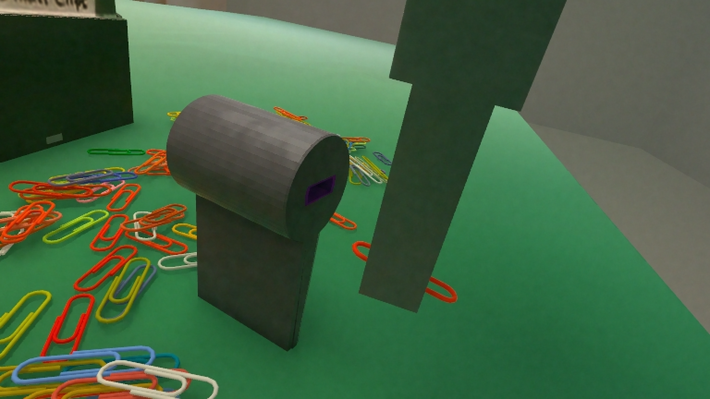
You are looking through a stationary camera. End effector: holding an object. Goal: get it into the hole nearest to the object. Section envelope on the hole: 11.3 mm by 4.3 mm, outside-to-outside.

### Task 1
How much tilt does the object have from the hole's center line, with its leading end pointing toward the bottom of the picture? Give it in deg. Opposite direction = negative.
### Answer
-3
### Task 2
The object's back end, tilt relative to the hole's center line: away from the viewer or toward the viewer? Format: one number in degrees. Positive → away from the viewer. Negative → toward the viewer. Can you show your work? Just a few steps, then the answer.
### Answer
If it were straight, the object would be seen about 71° from end-on
It's seen about 89° from end-on
Its back end leans 89 - 71 = 18° away from the viewer, so its leading end points toward the viewer
Final answer: 18
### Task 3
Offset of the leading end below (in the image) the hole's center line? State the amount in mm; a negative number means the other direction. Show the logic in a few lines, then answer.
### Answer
Leading end at x=352, y=244, hole at x=320, y=189
Gap along the axis ≈ 13.6 mm
Pushed straight in, it lands at x=305, y=223
Its miss has a component of 36.9 px toward the bottom of the picture
Scale that way ≈ 3.95 px/mm
Offset = 36.9 / 3.95 = 9.3 mm
Final answer: 9.3
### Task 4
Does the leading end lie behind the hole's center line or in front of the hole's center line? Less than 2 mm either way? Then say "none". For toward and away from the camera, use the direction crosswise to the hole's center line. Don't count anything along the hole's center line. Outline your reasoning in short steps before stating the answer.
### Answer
Leading end at x=352, y=244, hole at x=320, y=189
Gap along the axis ≈ 13.6 mm
Pushed straight in, it lands at x=305, y=223
Its miss has a component of 0.1 px toward the viewer
Scale that way ≈ 1.79 px/mm
Offset = 0.1 / 1.79 = 0.1 mm
Final answer: none
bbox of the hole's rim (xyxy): [306, 176, 333, 203]
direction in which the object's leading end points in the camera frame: [-0.89, -0.44, 0.06]
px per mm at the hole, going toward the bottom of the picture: 3.9
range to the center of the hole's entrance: 9.9 cm
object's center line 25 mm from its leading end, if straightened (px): x=451, y=289
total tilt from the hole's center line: 19°
